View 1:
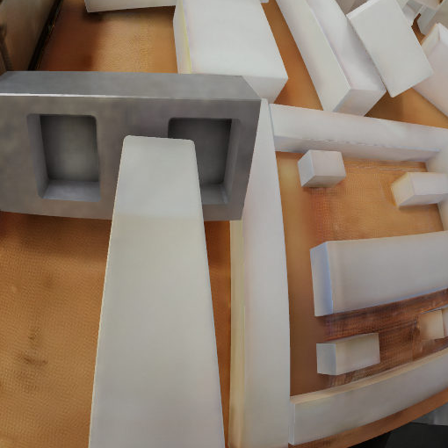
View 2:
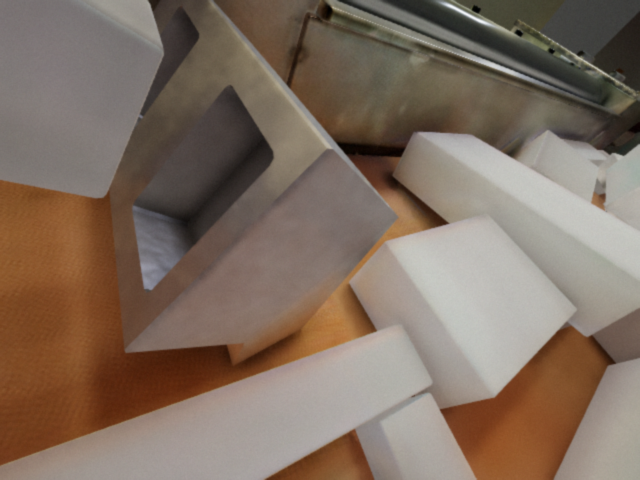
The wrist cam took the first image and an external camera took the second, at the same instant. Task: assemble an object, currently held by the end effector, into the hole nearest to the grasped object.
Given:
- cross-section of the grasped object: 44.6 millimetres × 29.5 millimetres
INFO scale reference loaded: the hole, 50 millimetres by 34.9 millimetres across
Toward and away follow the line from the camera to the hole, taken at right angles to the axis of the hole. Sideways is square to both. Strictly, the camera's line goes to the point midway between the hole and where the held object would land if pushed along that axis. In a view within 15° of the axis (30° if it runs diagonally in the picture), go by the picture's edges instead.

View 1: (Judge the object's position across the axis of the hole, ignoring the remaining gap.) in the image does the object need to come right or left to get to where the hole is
right

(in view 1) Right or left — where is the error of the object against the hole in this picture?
Left

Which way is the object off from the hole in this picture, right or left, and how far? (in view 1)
Left, 22.1 mm

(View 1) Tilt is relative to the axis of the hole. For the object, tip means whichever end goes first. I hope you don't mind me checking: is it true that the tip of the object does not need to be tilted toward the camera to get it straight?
Yes

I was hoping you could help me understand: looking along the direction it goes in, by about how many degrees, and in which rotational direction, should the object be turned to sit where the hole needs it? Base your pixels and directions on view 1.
3° counterclockwise

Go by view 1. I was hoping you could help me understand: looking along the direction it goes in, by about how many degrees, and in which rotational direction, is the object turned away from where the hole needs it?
3° clockwise

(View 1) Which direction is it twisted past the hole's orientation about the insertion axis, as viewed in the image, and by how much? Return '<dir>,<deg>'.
clockwise,3

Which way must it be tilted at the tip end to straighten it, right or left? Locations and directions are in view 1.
left

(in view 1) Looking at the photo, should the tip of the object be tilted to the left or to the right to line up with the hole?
To the left.

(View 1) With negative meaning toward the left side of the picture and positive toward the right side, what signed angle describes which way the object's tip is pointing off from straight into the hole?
+2°

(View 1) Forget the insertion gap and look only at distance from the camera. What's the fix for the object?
Move it away from the camera.

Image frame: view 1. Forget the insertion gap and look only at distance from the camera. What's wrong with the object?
Too close to the camera.

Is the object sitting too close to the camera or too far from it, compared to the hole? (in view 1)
Too close
